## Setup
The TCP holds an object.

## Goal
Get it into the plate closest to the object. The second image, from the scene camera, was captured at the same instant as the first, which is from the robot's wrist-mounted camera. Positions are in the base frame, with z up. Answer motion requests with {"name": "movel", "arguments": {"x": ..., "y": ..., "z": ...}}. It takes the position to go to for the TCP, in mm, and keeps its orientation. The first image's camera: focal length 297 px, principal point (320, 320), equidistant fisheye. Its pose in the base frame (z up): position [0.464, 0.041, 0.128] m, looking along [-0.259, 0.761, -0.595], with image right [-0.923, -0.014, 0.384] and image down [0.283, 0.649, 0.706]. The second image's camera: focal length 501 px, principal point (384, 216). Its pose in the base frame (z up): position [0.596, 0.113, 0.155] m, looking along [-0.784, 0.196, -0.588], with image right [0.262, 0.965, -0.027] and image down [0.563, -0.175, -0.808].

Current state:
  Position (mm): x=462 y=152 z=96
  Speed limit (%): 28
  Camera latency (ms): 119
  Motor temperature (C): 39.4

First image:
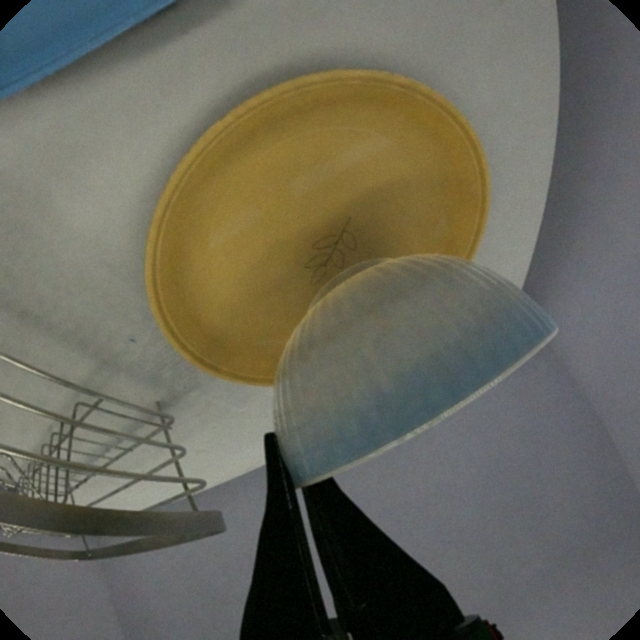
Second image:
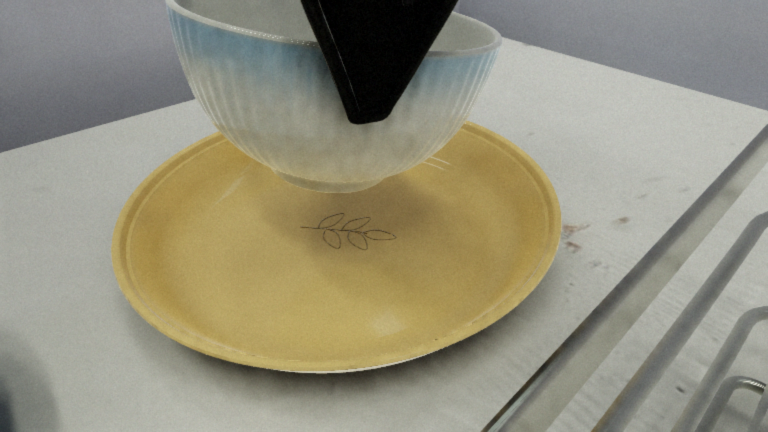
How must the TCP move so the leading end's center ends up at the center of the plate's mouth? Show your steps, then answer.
Now at x=462 y=152 z=96
Move by x=-7 y=5 z=-18
x: 462 - 7 = 455
y: 152 + 5 = 157
z: 96 - 18 = 78
Answer: {"name": "movel", "arguments": {"x": 455, "y": 157, "z": 78}}
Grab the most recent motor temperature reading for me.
39.4 C
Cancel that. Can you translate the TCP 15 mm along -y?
{"name": "movel", "arguments": {"x": 462, "y": 137, "z": 96}}
